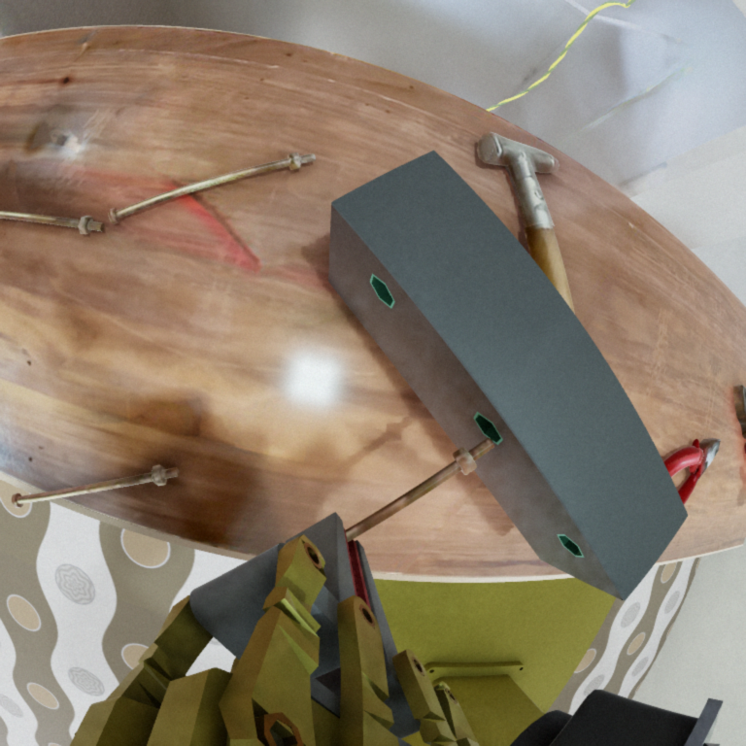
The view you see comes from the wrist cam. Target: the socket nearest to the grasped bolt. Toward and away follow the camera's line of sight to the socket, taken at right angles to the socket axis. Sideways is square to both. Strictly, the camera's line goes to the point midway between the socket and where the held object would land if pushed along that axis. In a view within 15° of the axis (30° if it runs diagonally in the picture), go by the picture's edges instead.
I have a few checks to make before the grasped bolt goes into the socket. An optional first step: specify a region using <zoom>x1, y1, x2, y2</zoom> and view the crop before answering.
<zoom>390, 380, 550, 540</zoom>
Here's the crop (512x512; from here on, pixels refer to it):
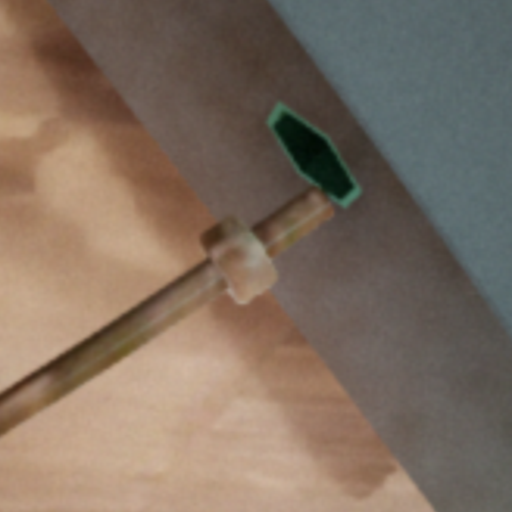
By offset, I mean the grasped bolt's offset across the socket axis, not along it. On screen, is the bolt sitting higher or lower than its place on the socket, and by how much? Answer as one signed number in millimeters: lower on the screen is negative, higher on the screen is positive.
-4.6 mm
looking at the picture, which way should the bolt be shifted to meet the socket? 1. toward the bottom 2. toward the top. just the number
2
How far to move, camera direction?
2.4 mm toward the camera.
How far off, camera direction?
2.4 mm too far from the camera.
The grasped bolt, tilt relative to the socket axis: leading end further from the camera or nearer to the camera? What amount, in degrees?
6° nearer
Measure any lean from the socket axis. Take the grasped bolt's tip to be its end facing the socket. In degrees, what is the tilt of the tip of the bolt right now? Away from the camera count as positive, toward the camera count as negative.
-6°
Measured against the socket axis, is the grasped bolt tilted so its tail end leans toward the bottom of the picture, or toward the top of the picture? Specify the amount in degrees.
6° up
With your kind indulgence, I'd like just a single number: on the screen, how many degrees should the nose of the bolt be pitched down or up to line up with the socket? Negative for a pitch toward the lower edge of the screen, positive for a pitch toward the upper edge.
+6°
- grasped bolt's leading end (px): (323,199)
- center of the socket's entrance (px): (312,155)
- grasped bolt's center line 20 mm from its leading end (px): (182,297)
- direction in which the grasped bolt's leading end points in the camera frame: [0.84, -0.54, 0.07]
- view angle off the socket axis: 71°
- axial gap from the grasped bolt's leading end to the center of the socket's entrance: 1.8 mm
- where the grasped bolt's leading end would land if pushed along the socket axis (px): (333,189)
